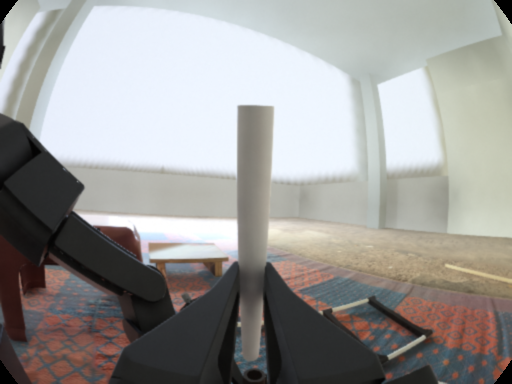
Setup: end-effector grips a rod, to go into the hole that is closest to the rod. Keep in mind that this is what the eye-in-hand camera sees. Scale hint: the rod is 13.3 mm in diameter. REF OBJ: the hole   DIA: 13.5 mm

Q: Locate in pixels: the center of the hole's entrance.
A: (254, 375)
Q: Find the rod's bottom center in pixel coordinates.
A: (250, 354)
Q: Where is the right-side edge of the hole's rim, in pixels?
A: (262, 375)
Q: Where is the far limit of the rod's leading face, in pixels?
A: (251, 347)
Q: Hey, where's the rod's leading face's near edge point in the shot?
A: (250, 361)
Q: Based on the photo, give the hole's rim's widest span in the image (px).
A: 15 px
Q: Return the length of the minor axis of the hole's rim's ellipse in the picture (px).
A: 10 px
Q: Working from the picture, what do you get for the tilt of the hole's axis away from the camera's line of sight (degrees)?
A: 43°
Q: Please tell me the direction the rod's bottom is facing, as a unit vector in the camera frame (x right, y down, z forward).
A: [-0.02, 0.93, 0.37]
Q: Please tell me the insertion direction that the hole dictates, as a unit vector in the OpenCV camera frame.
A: [-0.05, 1.00, -0.04]
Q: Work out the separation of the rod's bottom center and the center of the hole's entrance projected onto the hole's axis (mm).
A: 27.6 mm
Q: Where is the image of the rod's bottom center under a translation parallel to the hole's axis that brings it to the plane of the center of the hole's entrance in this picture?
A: (249, 375)
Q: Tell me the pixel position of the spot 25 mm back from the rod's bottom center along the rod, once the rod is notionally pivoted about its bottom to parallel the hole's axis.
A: (251, 331)
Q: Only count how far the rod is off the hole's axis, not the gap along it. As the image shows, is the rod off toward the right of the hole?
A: No
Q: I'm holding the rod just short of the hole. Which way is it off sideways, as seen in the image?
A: Left.
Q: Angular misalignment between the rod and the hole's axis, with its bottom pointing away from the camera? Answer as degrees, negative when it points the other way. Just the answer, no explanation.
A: 24
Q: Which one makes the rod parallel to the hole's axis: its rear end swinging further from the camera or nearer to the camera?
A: further
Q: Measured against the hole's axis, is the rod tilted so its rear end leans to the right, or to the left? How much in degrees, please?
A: 0°
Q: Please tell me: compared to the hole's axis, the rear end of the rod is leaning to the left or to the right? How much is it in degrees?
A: 0°
